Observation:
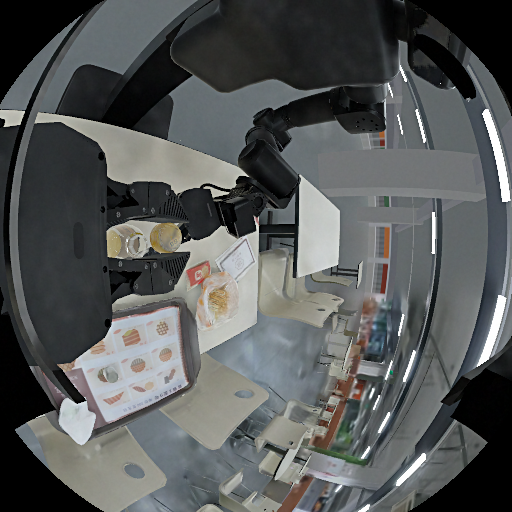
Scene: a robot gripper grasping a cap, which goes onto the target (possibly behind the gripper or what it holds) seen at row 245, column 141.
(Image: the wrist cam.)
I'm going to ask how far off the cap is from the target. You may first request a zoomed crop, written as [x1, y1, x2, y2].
[110, 180, 210, 280]
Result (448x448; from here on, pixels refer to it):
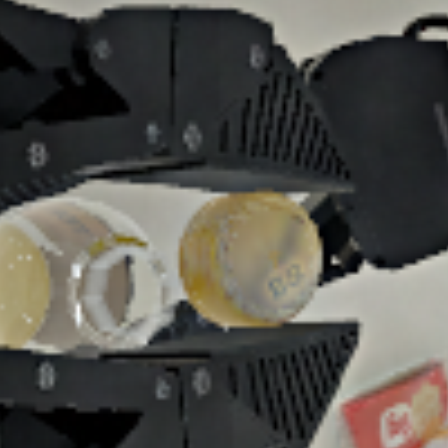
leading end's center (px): (232, 260)

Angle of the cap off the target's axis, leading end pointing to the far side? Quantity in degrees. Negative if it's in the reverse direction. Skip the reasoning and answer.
-2

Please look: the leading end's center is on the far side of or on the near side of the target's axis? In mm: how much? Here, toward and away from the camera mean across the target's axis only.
5.5 mm to the far side

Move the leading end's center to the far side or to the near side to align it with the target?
near side
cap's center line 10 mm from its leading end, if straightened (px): (254, 259)
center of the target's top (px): (140, 292)
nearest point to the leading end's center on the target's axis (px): (213, 292)
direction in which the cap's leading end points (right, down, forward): [-0.85, -0.04, 0.52]
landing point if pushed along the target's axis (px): (157, 264)
